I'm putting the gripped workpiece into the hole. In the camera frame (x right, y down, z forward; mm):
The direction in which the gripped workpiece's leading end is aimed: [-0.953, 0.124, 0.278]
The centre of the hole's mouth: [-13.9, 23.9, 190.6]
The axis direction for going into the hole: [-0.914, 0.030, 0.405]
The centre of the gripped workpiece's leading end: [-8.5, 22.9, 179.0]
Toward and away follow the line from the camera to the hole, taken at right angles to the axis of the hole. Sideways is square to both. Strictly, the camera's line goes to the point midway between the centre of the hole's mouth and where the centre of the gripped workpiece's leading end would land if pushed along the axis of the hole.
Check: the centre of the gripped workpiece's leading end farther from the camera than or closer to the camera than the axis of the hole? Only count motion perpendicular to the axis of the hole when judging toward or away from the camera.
closer
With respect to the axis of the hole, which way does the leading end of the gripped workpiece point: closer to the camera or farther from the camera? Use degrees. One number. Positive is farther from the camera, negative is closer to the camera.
-7
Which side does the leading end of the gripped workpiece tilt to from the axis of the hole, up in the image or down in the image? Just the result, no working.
down
